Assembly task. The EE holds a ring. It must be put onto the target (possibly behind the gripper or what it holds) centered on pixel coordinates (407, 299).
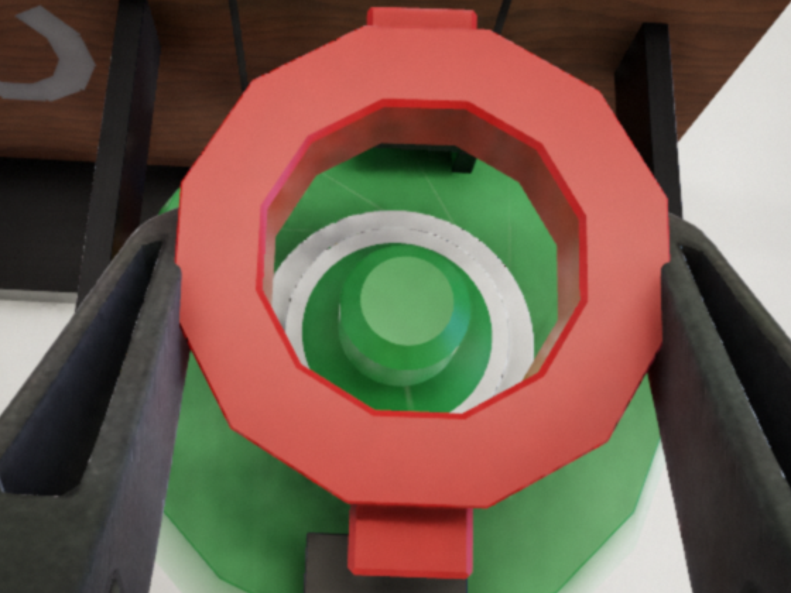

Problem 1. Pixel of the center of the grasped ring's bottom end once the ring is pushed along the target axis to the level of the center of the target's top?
(408, 298)
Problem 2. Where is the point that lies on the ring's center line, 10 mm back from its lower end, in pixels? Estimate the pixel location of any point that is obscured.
(420, 260)
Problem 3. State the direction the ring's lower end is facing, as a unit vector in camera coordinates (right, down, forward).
[0.00, 0.21, 0.98]
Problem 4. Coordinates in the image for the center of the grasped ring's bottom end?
(414, 279)
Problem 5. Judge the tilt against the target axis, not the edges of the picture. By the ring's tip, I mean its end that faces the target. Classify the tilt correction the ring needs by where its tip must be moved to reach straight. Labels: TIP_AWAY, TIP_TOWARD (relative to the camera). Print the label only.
TIP_TOWARD
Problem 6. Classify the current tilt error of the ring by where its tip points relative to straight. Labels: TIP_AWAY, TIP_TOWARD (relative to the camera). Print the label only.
TIP_AWAY
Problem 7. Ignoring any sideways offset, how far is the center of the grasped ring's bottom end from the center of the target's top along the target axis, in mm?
9 mm
